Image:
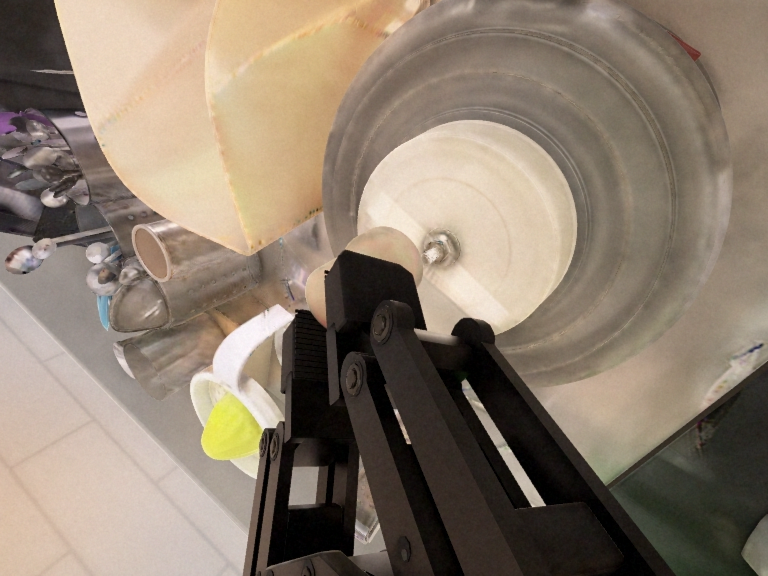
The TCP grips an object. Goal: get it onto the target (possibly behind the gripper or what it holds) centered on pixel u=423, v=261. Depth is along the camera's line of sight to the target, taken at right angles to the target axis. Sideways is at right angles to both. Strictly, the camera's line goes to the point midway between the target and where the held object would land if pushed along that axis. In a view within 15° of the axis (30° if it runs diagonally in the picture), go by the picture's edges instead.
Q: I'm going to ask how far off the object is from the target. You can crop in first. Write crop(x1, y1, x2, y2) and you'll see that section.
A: crop(310, 150, 470, 310)
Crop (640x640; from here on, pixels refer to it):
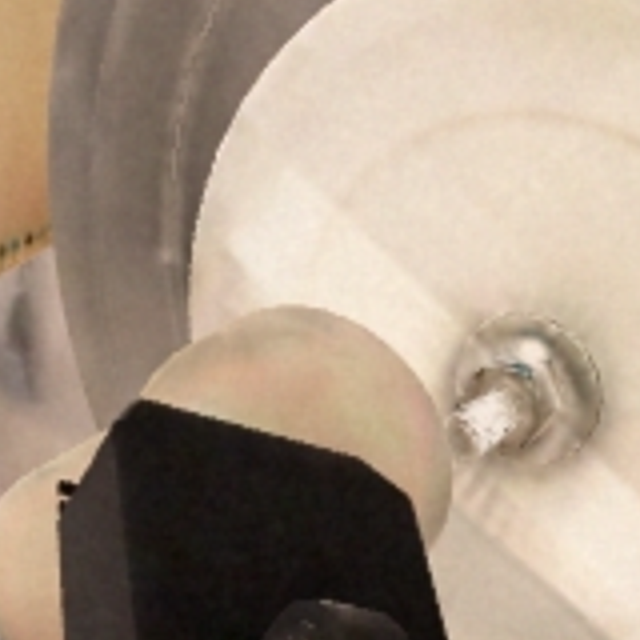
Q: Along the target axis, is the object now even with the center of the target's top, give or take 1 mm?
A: no
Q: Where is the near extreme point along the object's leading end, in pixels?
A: (421, 374)
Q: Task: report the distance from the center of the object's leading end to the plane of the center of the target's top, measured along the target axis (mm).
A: 29 mm
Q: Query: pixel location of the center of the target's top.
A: (454, 444)
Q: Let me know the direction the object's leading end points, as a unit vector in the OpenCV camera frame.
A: [0.50, -0.41, 0.76]
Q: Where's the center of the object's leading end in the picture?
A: (316, 451)
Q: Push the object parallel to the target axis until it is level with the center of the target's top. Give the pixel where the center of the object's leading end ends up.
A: (490, 338)
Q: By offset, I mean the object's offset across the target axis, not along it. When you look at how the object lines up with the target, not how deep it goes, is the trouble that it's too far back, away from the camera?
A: No
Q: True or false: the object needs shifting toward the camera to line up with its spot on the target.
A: False
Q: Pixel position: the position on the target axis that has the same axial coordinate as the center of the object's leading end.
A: (282, 573)
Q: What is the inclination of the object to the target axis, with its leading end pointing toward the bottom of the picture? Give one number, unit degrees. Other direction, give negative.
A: -1.8
